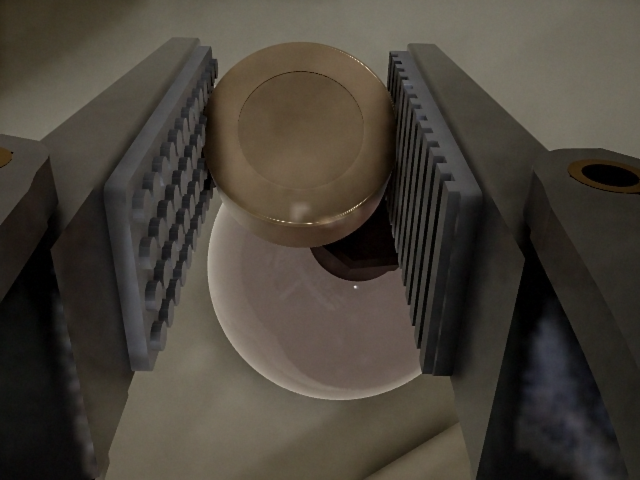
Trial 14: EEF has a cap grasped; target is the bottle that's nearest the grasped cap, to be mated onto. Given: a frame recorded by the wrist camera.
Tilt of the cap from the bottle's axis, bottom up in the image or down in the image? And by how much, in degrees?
down, 4°
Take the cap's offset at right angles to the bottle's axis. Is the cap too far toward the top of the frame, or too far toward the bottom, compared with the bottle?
Too far toward the top
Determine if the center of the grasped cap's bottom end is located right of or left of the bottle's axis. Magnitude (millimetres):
left, 12.1 mm
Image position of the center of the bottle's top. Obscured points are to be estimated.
[369, 204]
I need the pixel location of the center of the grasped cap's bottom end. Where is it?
[301, 164]
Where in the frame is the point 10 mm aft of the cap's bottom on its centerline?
[301, 140]
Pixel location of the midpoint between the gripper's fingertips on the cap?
[302, 116]
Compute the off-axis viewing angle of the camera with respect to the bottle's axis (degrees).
14°
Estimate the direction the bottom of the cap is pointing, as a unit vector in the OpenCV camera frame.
[-0.02, 0.24, 0.97]
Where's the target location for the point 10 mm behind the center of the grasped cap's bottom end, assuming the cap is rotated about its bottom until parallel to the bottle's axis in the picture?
[301, 145]
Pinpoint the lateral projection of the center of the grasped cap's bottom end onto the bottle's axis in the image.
[373, 195]
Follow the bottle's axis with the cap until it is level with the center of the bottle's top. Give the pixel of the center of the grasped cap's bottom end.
[301, 175]
